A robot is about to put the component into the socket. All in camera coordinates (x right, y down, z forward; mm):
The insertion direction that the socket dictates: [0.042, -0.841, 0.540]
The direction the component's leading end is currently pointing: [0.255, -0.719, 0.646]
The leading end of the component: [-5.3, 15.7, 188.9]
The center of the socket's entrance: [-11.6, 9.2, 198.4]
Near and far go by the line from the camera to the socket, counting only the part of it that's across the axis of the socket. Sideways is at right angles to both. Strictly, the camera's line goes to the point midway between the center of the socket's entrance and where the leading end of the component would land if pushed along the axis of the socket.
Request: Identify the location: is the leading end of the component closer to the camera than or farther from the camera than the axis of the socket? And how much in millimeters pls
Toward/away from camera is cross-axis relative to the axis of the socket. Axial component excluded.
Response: Closer, 4.9 mm

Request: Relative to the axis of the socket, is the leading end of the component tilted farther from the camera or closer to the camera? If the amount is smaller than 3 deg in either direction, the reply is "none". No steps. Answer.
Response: Farther

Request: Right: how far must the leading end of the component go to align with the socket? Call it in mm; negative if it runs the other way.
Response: -6.4

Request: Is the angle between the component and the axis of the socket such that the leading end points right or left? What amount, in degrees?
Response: Right, 13 deg
